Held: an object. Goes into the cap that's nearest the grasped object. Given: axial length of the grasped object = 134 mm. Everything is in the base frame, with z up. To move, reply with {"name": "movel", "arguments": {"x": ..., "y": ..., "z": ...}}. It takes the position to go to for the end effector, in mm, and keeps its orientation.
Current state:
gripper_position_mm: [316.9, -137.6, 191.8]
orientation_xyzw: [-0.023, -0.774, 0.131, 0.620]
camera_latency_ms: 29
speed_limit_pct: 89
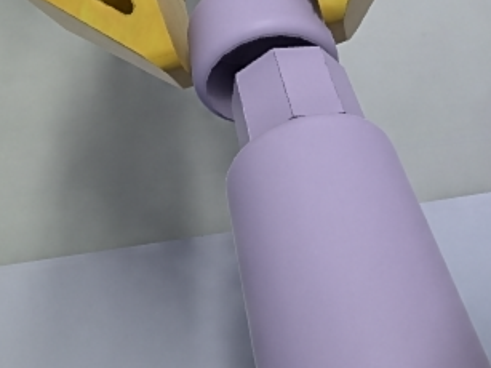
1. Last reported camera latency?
29 ms
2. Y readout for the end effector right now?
-137.6 mm
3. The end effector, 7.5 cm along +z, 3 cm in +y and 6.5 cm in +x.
{"name": "movel", "arguments": {"x": 381.9, "y": -107.6, "z": 266.8}}
